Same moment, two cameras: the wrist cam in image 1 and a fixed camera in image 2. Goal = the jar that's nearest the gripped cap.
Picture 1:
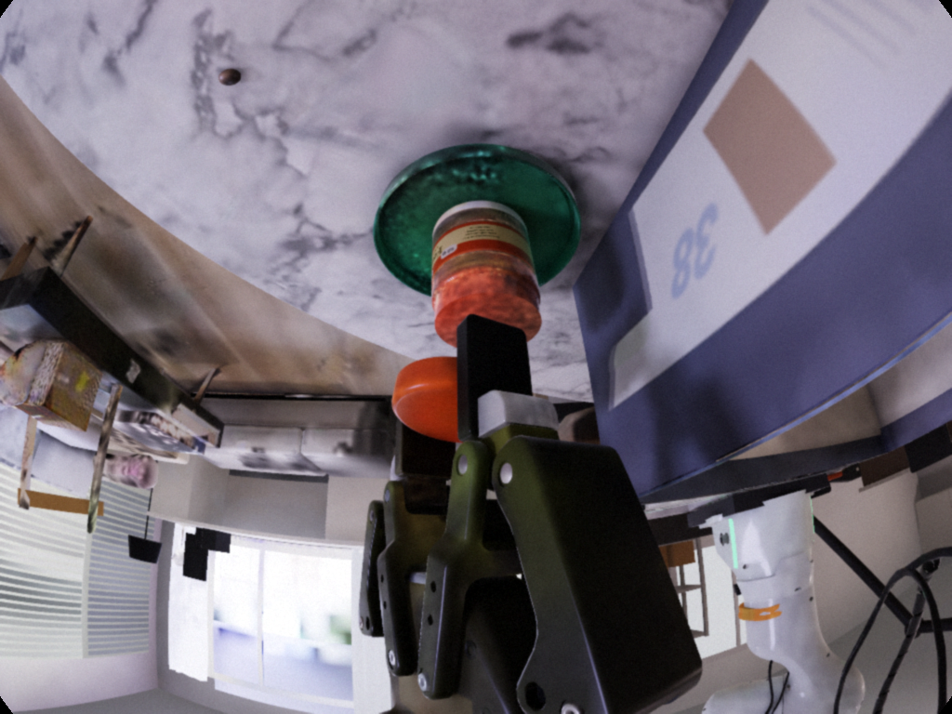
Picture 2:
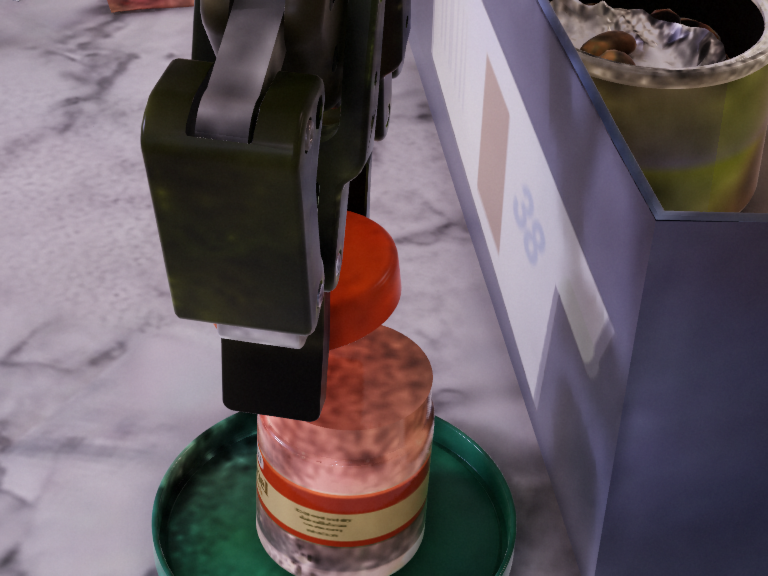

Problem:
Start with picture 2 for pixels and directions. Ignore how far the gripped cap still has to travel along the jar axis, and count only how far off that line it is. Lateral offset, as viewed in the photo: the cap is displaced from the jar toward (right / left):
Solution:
Left
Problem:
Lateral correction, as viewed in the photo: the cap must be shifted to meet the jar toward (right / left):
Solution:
Right
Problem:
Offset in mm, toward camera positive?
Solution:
4.8 mm
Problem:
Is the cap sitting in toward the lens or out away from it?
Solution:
in
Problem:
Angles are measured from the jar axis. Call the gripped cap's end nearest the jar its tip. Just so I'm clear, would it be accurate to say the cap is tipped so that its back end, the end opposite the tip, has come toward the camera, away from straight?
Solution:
No
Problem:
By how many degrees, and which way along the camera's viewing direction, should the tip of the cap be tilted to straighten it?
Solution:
2.0° away from the camera
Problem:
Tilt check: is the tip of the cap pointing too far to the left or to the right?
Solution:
right
